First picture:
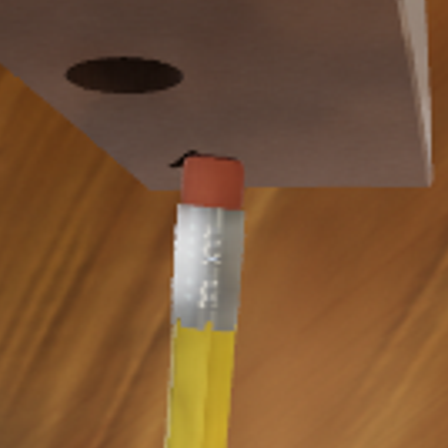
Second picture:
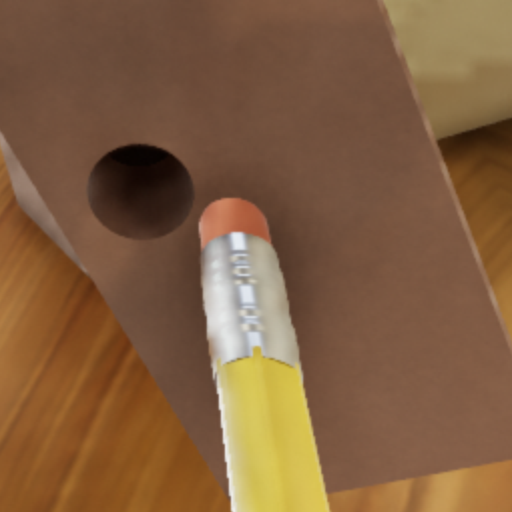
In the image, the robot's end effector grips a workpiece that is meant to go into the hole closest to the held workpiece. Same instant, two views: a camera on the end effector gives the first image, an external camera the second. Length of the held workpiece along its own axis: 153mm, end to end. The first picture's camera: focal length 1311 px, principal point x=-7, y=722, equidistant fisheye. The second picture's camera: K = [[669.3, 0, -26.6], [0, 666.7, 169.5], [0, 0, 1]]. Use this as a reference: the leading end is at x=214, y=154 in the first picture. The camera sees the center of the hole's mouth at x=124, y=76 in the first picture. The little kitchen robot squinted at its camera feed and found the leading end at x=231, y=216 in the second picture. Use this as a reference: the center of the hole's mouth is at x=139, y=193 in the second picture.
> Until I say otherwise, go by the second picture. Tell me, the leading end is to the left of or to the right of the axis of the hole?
right

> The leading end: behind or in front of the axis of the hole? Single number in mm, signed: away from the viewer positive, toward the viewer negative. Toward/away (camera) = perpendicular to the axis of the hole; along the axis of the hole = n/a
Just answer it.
-0.9

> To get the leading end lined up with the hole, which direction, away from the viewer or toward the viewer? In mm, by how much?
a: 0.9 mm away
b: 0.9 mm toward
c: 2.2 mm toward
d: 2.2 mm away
a

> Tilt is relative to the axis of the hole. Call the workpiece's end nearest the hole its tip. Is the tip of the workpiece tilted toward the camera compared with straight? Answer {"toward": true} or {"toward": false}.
{"toward": true}

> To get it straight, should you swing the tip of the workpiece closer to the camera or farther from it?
farther
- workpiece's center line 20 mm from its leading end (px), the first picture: x=202, y=334
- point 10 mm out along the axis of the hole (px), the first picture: x=124, y=163
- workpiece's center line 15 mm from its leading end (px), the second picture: x=250, y=340
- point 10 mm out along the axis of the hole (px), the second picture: x=141, y=238
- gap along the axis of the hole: 8.9 mm
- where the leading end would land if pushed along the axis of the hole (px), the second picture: x=220, y=177
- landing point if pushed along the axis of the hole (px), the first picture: x=213, y=76

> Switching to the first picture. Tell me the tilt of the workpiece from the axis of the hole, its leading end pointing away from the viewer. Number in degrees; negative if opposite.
-17

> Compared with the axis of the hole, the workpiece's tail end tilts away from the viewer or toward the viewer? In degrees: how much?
away, 17 degrees

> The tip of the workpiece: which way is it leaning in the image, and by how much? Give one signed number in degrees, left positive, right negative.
-3°

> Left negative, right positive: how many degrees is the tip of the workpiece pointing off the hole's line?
3°
